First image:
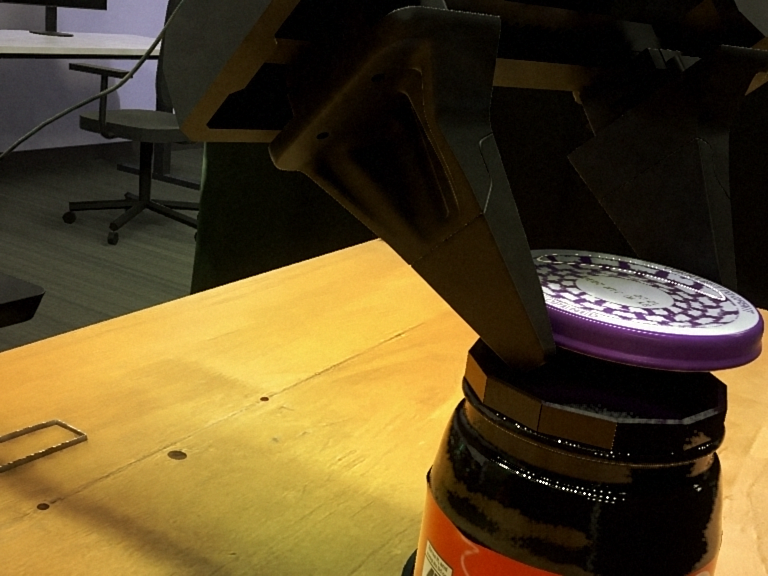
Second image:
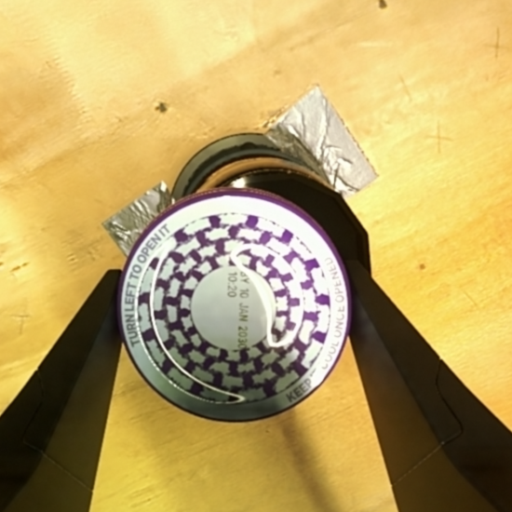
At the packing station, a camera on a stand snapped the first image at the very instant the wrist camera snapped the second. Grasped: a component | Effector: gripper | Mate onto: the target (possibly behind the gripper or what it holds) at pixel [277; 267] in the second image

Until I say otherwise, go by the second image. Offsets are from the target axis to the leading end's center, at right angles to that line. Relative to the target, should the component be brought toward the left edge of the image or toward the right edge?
It should be brought toward the right edge.
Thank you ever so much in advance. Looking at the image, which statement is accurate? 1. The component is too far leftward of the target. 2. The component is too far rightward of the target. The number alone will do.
1
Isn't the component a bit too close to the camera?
No
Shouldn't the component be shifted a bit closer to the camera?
Yes
